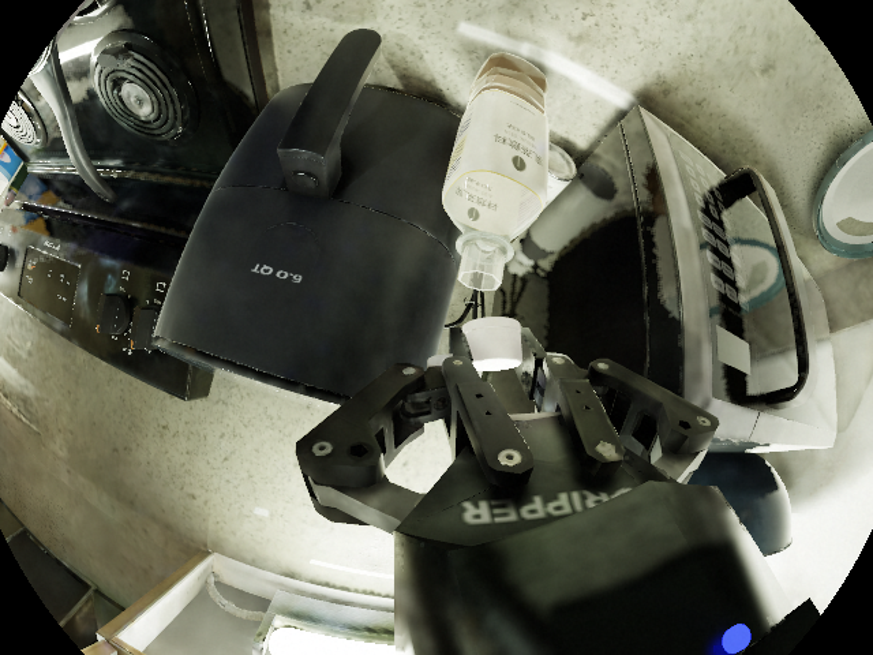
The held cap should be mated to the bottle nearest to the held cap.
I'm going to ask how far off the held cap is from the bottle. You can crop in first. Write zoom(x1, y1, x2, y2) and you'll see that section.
zoom(460, 240, 630, 410)
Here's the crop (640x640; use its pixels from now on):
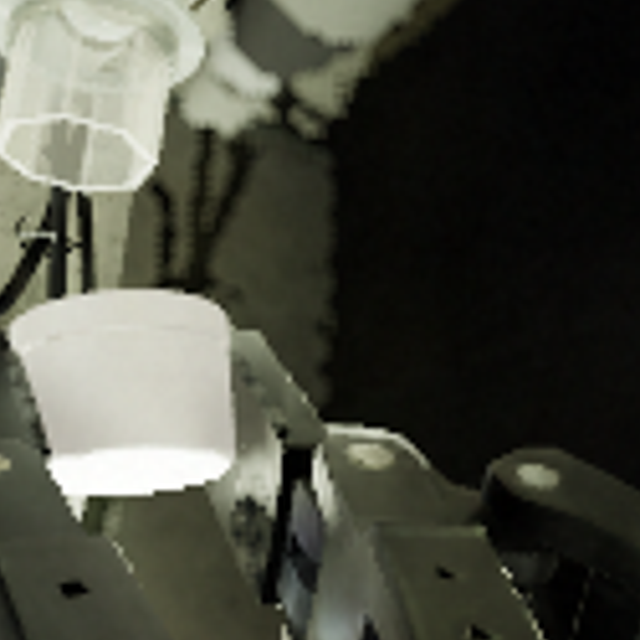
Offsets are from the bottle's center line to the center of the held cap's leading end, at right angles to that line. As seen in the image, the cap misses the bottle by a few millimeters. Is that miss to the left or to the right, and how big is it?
To the right, 10 mm
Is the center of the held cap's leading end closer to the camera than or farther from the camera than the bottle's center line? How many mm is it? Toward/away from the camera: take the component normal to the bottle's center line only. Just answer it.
closer, 3 mm
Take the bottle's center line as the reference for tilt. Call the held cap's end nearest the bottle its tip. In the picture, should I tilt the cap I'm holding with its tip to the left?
No
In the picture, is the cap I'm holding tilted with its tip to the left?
Yes
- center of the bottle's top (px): (73, 155)
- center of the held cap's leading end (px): (117, 327)
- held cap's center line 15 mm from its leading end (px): (124, 438)
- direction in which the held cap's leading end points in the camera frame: [-0.01, -0.95, 0.31]
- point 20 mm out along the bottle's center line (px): (50, 285)
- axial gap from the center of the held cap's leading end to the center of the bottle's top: 25 mm
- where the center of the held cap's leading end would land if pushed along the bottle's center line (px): (143, 157)
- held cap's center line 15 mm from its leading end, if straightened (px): (99, 436)
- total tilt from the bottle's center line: 12.4°
